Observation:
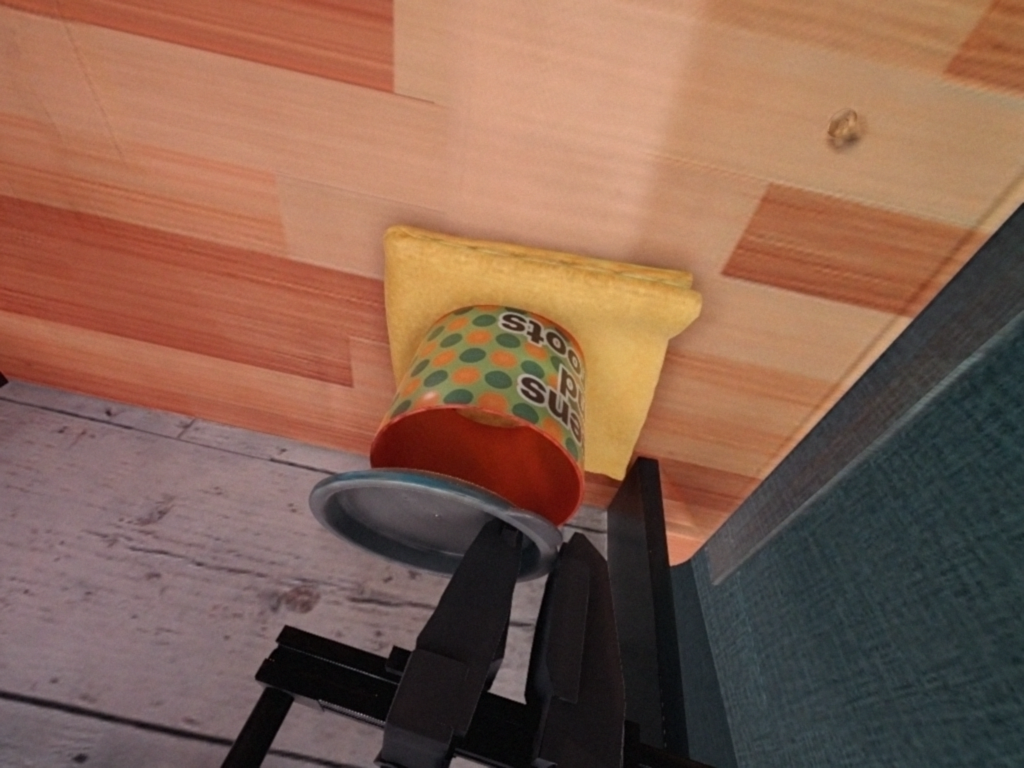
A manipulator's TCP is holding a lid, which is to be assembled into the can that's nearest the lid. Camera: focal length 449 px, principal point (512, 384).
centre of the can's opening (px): (474, 483)
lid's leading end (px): (439, 516)
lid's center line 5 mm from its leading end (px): (434, 534)
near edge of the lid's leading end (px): (448, 471)
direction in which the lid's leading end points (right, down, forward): [0.18, -0.76, 0.63]
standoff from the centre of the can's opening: 12.9 mm
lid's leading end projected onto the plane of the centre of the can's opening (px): (450, 478)
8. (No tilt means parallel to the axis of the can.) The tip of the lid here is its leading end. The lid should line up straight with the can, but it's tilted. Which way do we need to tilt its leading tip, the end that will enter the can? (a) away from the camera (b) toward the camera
a
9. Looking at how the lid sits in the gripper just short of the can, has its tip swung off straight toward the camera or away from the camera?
Its tip has swung 9° toward the camera.
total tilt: 9°
